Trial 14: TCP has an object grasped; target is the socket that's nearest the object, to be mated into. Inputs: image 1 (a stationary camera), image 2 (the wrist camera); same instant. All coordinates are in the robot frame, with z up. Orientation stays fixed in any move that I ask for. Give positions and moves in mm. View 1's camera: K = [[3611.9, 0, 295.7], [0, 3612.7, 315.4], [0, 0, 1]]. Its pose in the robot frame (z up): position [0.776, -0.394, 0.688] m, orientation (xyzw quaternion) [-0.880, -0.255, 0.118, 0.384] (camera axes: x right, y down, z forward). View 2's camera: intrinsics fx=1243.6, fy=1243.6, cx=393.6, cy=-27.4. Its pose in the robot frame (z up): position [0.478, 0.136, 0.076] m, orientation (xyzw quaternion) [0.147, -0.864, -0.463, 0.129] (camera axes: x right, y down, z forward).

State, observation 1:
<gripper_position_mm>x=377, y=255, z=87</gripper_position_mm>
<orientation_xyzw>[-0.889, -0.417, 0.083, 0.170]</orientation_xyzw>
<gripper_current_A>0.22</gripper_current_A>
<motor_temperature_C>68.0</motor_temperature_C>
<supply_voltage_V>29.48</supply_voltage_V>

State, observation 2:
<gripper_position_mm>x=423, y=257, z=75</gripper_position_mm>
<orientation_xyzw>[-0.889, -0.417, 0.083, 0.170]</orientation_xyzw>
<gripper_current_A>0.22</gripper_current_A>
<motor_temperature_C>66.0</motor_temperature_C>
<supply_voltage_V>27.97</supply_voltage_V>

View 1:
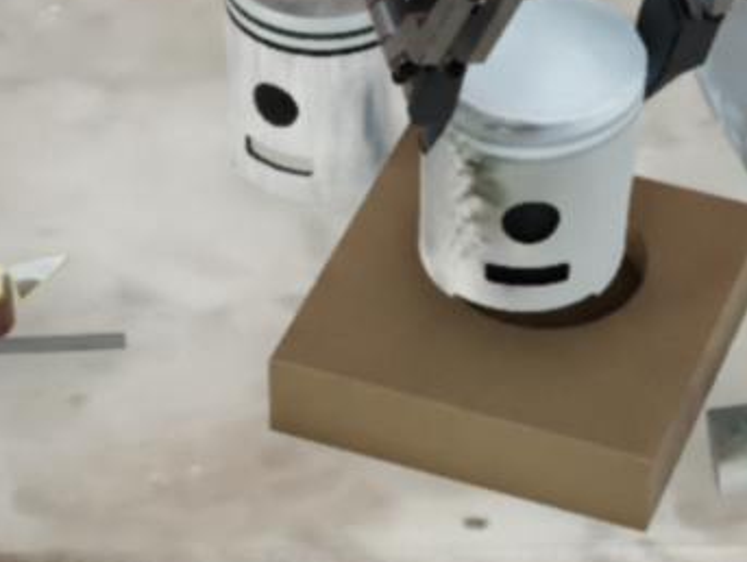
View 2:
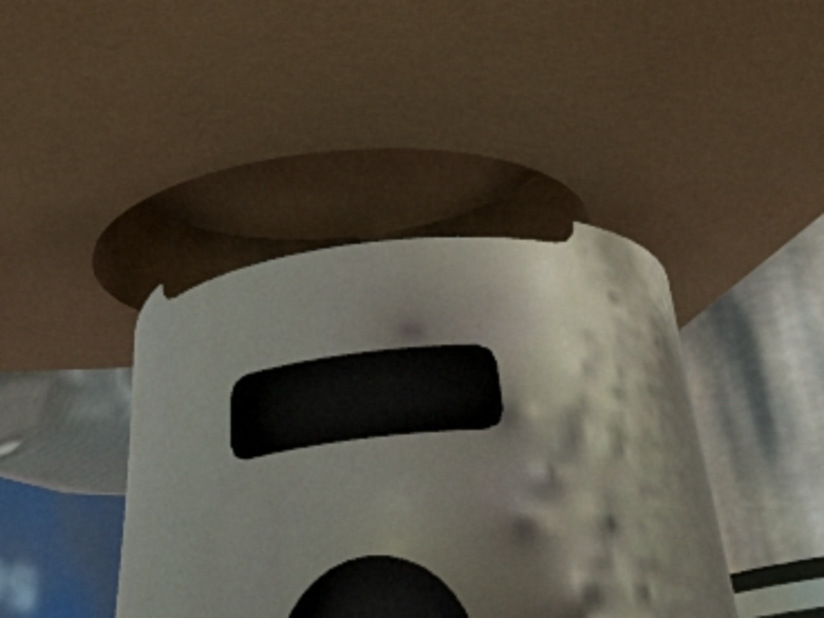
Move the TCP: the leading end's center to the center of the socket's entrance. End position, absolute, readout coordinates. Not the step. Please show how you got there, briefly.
Now at x=423, y=257, z=75
Move by x=3, y=9, z=-10
x: 423 + 3 = 426
y: 257 + 9 = 266
z: 75 - 10 = 65
Answer: x=426, y=266, z=65
